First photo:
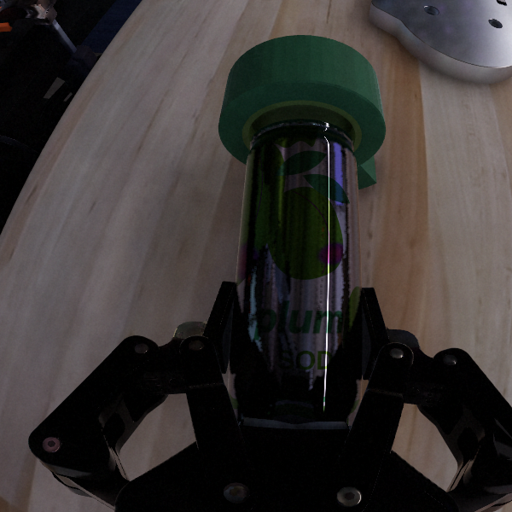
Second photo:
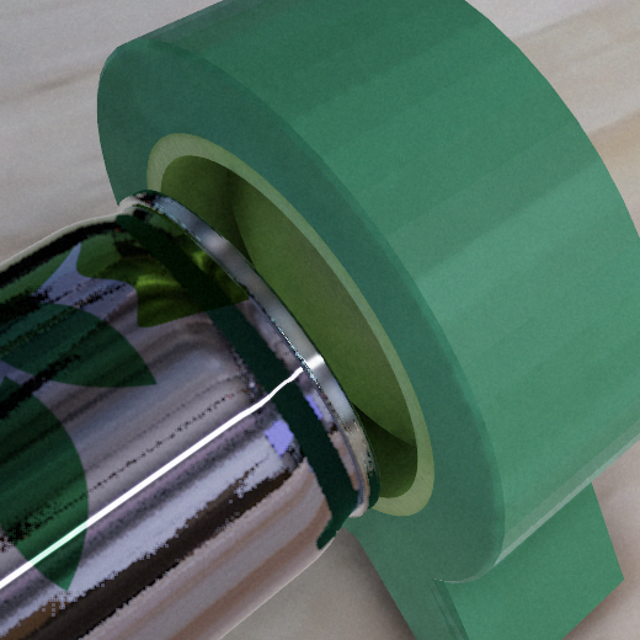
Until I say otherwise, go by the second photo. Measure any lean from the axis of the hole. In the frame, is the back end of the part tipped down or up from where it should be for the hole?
down
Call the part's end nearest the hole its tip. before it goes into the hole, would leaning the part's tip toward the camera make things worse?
yes
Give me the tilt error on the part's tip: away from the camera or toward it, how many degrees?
Toward the camera, 3°
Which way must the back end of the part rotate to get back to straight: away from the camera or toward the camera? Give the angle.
Toward the camera, 3°
